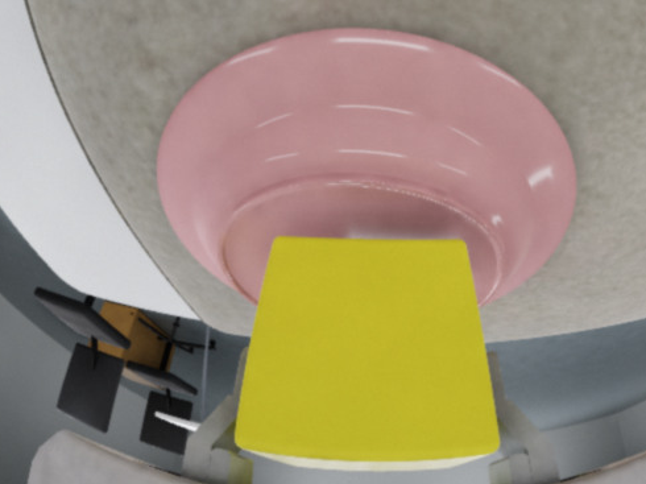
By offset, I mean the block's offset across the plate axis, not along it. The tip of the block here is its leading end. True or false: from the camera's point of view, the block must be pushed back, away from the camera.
True

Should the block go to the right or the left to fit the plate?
It should go to the left.

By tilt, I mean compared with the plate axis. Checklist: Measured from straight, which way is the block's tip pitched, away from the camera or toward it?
The tip is pitched 2° away from the camera.
